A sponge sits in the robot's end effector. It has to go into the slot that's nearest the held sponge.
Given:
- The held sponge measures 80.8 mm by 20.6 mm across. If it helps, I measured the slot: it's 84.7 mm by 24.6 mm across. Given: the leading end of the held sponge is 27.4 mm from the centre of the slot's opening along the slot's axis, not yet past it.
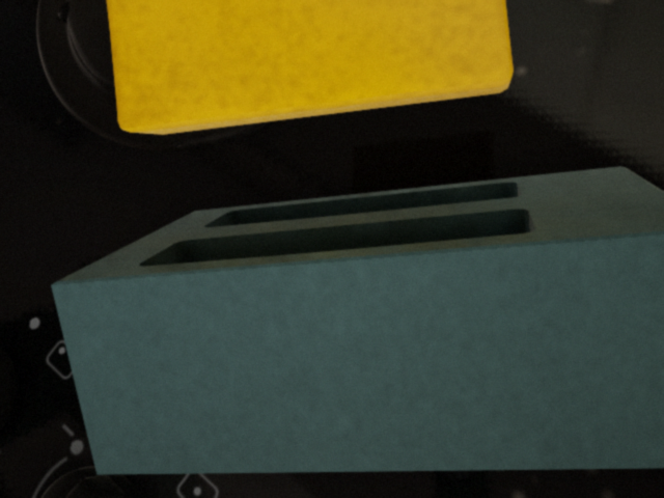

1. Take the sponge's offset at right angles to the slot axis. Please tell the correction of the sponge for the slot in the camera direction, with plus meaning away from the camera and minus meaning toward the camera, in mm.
+1.9 mm

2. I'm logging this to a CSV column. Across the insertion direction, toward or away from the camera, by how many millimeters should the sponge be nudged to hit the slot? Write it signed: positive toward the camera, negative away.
-1.9

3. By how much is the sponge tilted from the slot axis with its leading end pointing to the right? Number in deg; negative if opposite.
-2

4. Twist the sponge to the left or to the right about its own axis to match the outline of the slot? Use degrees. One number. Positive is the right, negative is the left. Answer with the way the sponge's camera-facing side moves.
0

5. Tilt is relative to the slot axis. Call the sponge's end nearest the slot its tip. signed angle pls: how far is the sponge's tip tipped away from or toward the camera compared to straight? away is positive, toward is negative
-7°

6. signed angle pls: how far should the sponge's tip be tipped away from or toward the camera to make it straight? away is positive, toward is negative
+7°
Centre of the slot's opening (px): (332, 237)
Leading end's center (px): (312, 112)
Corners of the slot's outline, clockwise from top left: (132, 268), (178, 240), (527, 208), (537, 233)
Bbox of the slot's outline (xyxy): [132, 208, 537, 268]
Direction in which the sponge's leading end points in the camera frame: [0.10, 0.99, 0.11]
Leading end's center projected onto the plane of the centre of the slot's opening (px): (330, 239)
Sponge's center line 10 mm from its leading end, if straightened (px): (306, 63)
